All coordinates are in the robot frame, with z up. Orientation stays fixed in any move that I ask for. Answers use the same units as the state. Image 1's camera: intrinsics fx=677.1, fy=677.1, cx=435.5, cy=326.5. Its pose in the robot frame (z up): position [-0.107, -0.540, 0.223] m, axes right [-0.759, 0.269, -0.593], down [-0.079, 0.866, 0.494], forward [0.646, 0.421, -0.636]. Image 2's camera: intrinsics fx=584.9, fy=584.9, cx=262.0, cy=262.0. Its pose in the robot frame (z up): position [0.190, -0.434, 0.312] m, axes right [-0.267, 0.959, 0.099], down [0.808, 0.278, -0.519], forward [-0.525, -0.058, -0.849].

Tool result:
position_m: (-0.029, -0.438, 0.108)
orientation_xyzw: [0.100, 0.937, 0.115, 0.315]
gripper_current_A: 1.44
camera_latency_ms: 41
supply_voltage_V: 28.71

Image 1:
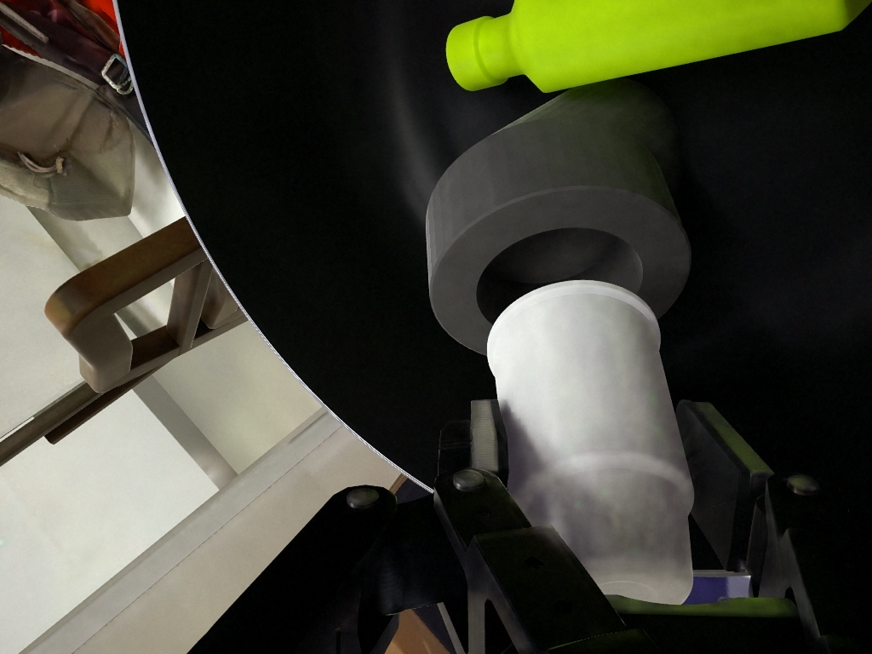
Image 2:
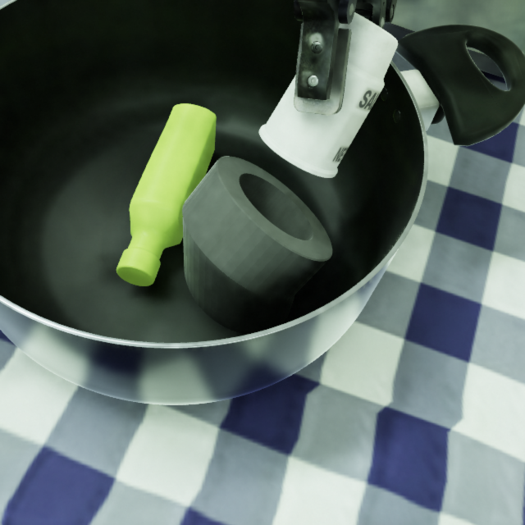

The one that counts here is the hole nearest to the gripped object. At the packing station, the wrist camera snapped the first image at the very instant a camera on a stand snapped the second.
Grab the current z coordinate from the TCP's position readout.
0.108 m
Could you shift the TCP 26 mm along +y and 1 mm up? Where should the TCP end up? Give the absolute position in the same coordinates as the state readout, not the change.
(-0.029, -0.412, 0.109)
